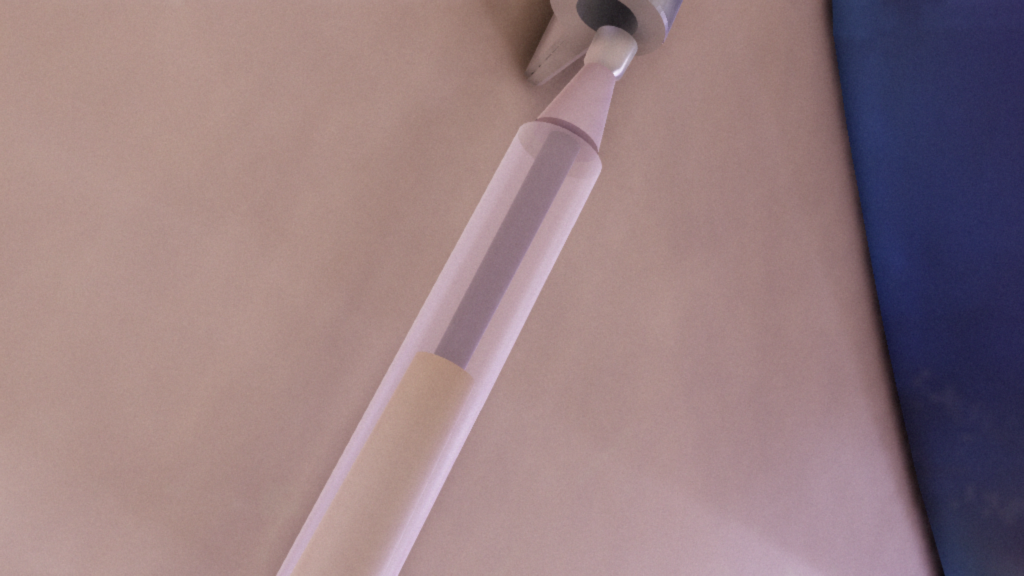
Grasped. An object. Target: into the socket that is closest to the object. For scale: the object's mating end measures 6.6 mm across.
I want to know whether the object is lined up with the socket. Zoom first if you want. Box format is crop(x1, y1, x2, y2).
crop(490, 0, 800, 310)
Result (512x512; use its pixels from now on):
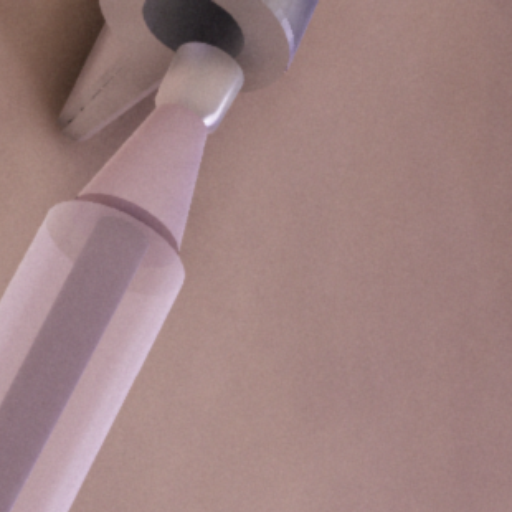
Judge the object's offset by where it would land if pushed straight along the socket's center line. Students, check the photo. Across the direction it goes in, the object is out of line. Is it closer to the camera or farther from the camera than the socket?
Farther
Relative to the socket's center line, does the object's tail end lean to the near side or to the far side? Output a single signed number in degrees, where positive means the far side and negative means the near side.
-1.2
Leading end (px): (209, 68)
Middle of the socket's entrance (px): (193, 27)
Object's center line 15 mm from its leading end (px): (121, 236)
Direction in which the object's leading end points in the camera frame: [0.43, -0.83, 0.35]
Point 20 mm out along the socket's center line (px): (81, 264)
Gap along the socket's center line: 1.1 mm
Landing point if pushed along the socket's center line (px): (215, 55)
